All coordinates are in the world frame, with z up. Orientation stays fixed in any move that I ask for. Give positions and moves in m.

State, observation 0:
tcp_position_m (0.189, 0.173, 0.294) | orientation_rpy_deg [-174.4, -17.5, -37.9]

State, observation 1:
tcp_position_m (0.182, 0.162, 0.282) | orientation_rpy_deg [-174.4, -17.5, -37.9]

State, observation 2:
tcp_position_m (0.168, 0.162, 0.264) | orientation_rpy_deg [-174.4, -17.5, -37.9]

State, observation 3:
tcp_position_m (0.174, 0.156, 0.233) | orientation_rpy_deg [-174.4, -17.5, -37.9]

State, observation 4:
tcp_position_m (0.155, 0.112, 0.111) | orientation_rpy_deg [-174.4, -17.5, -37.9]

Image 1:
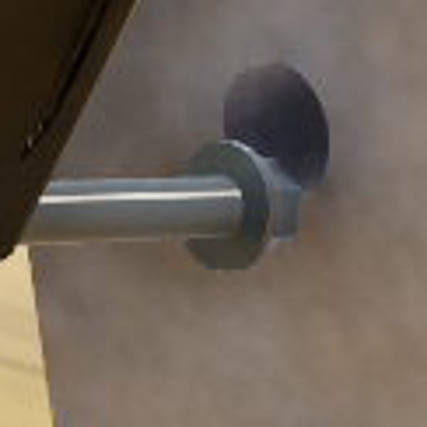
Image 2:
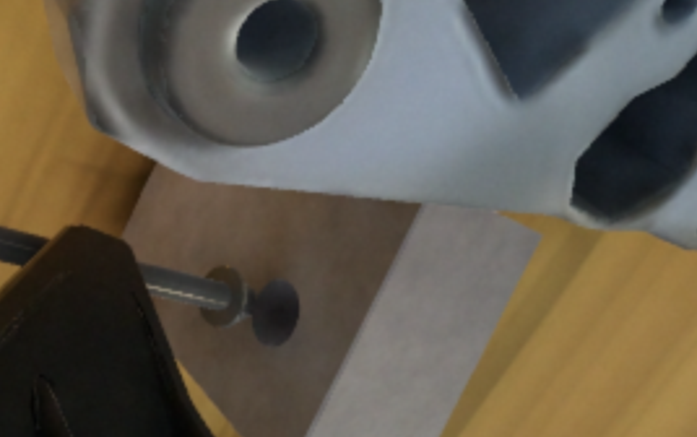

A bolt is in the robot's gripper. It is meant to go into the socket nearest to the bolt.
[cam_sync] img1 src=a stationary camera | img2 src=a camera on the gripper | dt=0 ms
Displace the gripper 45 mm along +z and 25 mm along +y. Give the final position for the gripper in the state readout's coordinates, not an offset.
(0.155, 0.137, 0.156)
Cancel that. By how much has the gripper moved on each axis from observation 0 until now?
(-0.034, -0.061, -0.183)
